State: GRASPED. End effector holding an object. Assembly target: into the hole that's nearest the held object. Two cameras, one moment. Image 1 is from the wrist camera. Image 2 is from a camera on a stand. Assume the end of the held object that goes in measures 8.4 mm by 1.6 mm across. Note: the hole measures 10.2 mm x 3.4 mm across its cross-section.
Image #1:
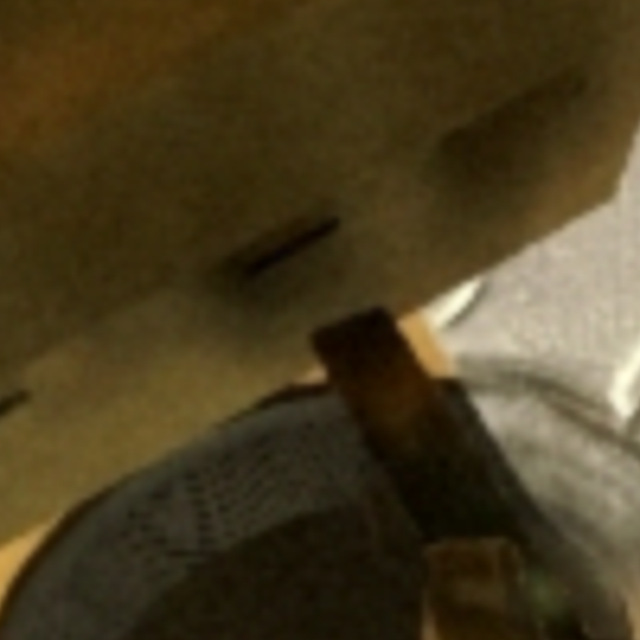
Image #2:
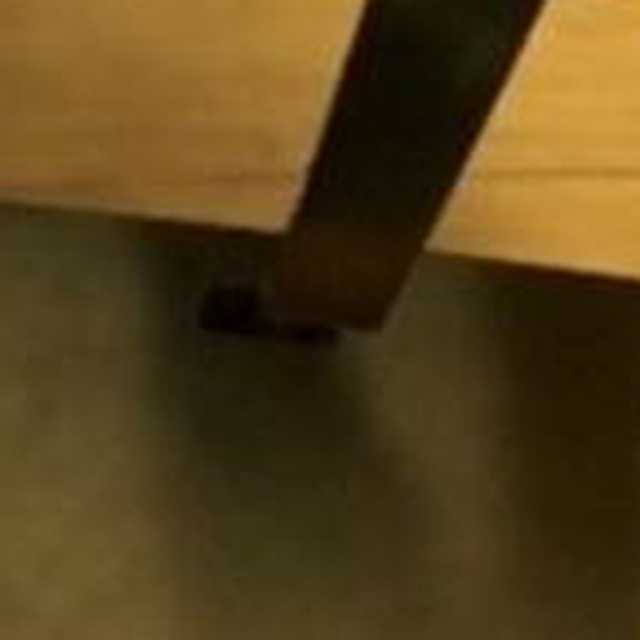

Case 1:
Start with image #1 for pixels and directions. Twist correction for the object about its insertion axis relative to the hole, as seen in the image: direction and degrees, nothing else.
counterclockwise 6°
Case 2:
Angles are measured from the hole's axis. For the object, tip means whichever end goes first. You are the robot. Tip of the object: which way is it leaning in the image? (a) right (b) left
a
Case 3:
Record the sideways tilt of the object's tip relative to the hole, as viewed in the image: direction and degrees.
Right, 2°
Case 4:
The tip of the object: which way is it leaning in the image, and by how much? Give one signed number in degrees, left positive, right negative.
-2°
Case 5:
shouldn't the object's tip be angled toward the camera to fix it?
yes
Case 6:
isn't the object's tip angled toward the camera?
no
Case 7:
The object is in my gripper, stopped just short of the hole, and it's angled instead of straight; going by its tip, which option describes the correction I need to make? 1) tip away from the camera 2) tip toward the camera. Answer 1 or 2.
2
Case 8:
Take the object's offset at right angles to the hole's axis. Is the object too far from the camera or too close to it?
Too far from the camera, by 2 mm.
